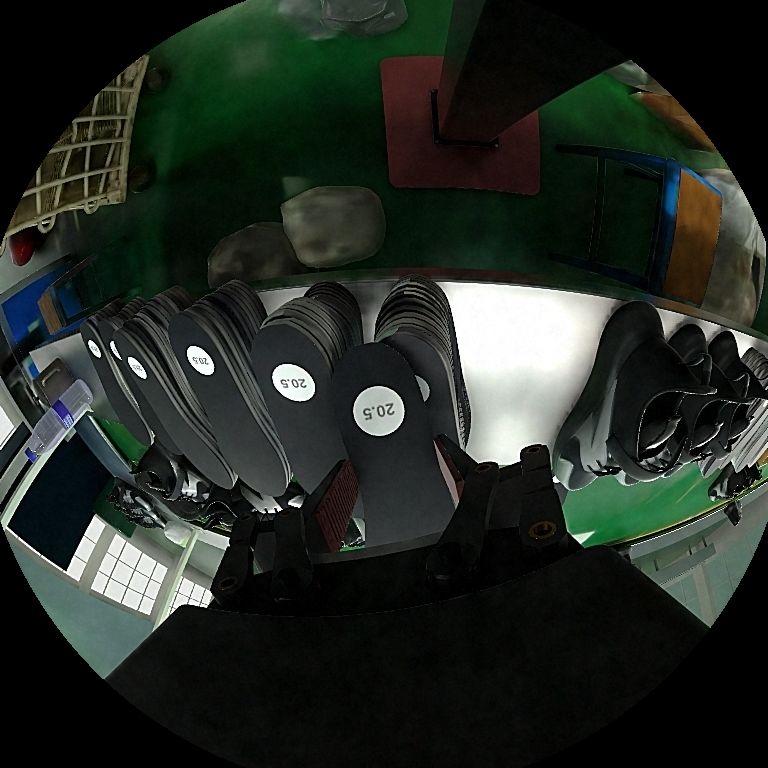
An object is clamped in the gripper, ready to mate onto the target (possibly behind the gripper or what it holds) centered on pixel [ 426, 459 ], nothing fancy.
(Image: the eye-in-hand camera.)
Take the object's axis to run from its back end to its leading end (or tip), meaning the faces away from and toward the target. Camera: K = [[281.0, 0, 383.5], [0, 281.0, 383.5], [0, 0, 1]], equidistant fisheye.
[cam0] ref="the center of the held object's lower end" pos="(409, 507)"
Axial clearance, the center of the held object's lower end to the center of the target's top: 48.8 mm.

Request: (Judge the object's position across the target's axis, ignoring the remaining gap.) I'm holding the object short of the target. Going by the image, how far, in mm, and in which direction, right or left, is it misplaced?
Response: 10.9 mm, left

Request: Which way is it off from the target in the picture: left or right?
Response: Left

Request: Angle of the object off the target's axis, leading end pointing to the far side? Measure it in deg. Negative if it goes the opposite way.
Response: 26.8

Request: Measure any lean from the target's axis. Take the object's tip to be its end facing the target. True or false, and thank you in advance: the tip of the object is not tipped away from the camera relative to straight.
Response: False

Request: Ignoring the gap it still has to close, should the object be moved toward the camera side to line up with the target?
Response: No

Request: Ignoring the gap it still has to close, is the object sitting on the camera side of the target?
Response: Yes
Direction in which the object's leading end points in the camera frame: [0.01, -0.18, 0.98]
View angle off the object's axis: 36.2°
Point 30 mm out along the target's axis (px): (425, 490)
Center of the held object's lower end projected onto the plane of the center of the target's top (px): (412, 453)
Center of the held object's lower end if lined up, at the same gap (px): (424, 512)
